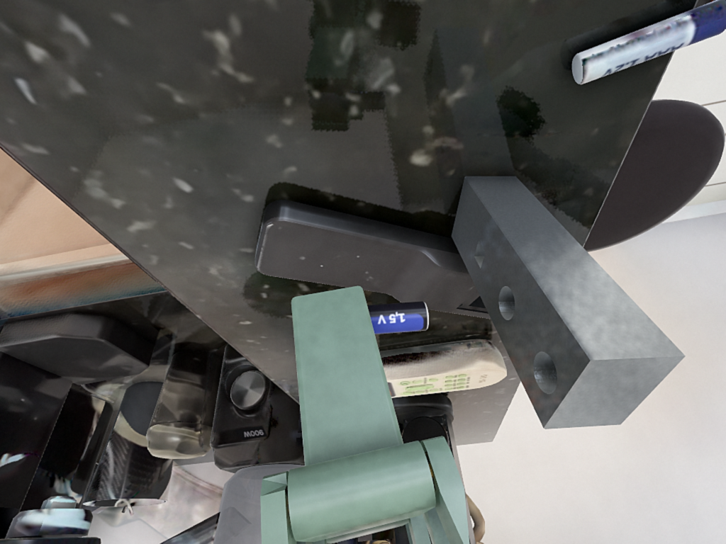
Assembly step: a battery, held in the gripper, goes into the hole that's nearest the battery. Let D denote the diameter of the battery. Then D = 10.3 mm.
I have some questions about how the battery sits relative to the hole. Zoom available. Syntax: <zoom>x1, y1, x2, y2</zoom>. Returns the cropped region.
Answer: <zoom>340, 180, 590, 430</zoom>
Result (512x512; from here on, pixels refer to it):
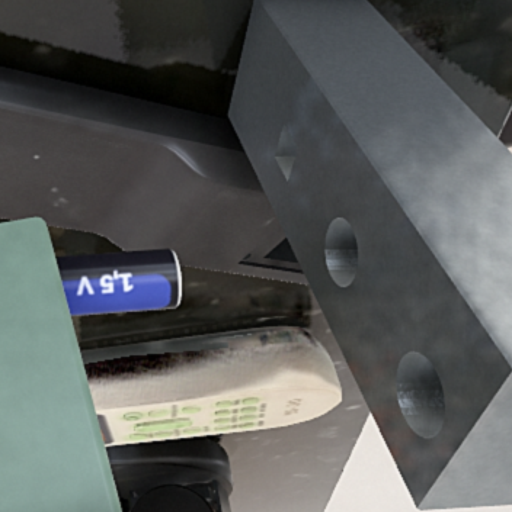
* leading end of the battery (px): (176, 277)
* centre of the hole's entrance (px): (340, 252)
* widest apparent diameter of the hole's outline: 69 px
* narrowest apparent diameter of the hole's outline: 33 px
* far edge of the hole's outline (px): (325, 253)
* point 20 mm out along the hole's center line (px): (231, 255)
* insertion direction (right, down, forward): [1.00, -0.02, 0.08]
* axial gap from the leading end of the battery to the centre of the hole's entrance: 30.3 mm
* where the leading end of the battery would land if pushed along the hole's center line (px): (346, 272)
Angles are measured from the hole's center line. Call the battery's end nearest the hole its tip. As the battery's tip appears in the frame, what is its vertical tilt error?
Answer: Tip tilted up
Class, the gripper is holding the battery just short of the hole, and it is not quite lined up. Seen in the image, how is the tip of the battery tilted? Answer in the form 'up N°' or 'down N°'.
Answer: up 2°
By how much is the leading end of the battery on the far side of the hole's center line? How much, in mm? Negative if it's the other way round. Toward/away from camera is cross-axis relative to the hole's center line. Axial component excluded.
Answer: -1.6
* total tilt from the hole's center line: 4 degrees
